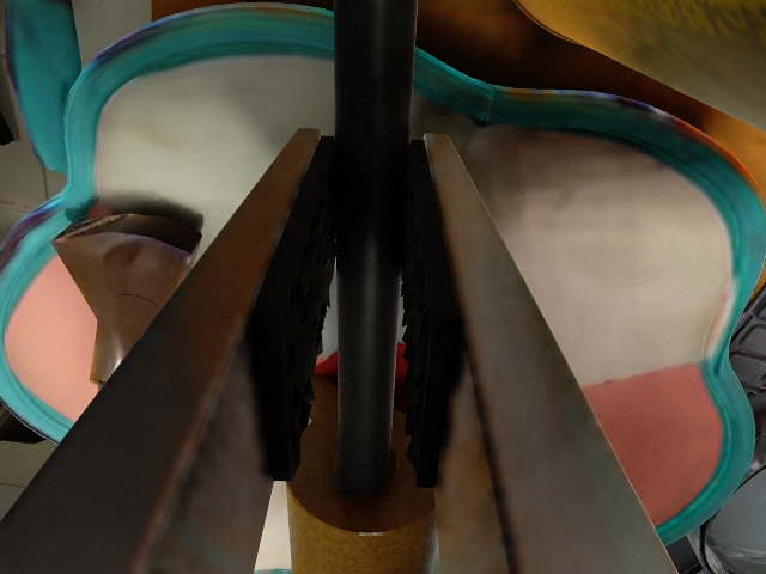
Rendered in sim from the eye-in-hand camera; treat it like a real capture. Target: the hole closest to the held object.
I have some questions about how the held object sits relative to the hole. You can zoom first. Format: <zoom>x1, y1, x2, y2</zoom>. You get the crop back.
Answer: <zoom>200, 290, 480, 570</zoom>
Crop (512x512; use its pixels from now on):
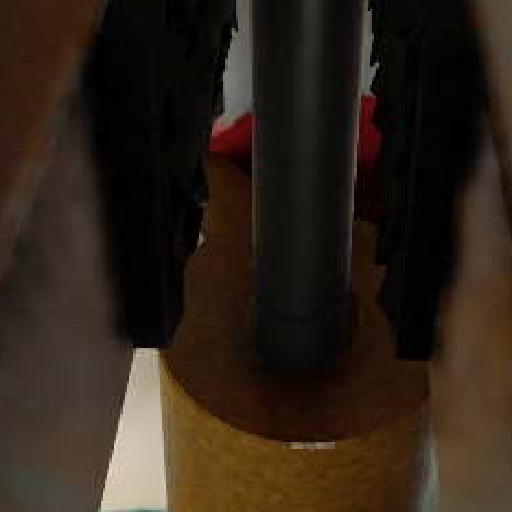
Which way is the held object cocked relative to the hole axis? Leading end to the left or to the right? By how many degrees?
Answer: right, 1°
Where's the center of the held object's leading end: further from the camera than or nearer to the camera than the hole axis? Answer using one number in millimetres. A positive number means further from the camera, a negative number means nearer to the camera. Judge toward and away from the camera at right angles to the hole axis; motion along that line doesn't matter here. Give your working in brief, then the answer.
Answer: Leading end at [299, 335], hole at [305, 312]
Gap along the axis ≈ 1.1 mm
Pushed straight in, it lands at [299, 341]
Its miss has a component of 28.9 px nearer to the camera
Scale that way ≈ 6.25 px/mm
Offset = 28.9 / 6.25 = 4.6 mm
So: -4.6
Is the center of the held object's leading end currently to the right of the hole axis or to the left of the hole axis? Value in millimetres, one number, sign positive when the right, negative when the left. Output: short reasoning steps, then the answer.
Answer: Leading end at [299, 335], hole at [305, 312]
Gap along the axis ≈ 1.1 mm
Pushed straight in, it lands at [299, 341]
Its miss has a component of 5.0 px to the left
Scale that way ≈ 7.78 px/mm
Offset = 5.0 / 7.78 = 0.6 mm
So: -0.6
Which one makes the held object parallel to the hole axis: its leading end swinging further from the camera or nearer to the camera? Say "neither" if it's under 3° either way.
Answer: neither
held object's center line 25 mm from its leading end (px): [303, 189]
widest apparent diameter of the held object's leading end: 92 px
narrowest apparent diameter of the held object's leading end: 76 px
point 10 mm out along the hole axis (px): [308, 257]
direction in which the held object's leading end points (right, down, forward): [-0.04, 0.84, 0.54]
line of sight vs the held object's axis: 39°
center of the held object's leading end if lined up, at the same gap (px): [306, 306]
